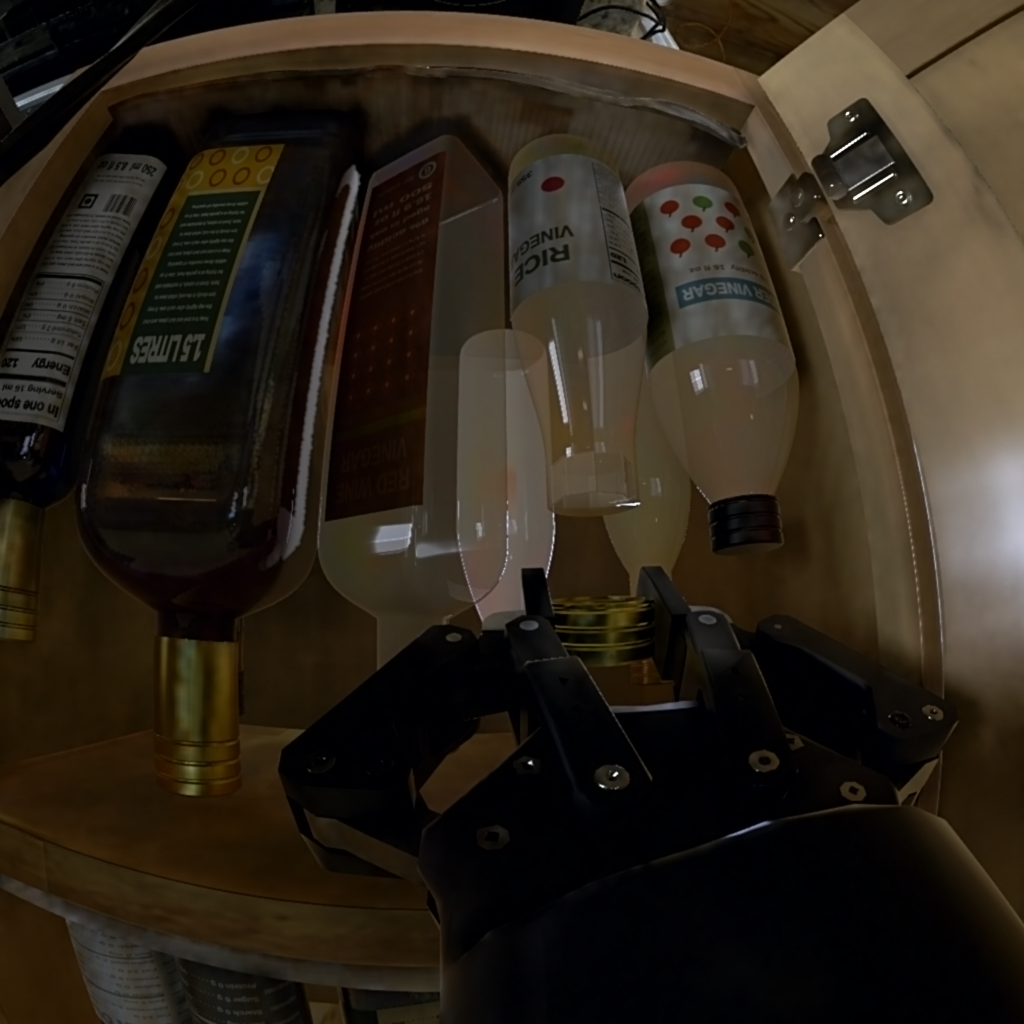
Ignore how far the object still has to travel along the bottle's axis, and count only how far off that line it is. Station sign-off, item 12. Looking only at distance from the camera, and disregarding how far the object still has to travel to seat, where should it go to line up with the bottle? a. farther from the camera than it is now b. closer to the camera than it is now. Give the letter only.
a

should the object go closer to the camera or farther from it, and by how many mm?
farther from the camera, 14.8 mm

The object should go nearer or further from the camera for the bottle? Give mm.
Further, 14.8 mm.

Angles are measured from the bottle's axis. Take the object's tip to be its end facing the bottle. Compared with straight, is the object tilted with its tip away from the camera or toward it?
It's tilted with its tip toward the camera.

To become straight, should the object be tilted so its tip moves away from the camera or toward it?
It should be tilted so its tip moves away from the camera.
